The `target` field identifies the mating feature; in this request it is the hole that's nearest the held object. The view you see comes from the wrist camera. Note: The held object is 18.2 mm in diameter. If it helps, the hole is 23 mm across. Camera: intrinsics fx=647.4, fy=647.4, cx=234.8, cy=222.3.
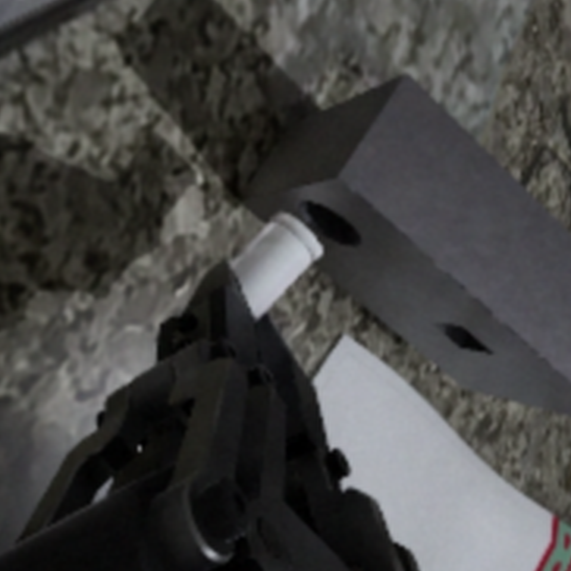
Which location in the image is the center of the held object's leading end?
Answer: [300, 232]

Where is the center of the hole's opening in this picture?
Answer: [328, 223]

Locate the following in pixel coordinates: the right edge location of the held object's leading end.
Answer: [322, 252]

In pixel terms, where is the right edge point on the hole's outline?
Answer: [360, 244]

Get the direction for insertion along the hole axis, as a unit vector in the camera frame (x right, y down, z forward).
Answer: [0.56, -0.79, 0.26]

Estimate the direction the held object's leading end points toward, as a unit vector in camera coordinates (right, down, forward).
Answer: [0.69, -0.70, 0.20]

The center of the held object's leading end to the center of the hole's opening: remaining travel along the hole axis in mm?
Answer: 7.8 mm

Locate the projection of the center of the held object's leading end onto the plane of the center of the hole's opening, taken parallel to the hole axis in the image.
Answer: [313, 211]

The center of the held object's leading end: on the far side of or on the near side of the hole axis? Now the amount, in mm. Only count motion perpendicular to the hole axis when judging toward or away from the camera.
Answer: Unclear from this view: somewhere between 7.0 mm to the near side and 6.0 mm to the far side. I'd look again from closer, or from another side.

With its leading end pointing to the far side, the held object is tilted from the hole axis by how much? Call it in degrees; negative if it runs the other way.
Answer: -3

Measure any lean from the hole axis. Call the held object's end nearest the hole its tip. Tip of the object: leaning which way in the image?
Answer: Right

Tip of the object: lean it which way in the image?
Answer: Left
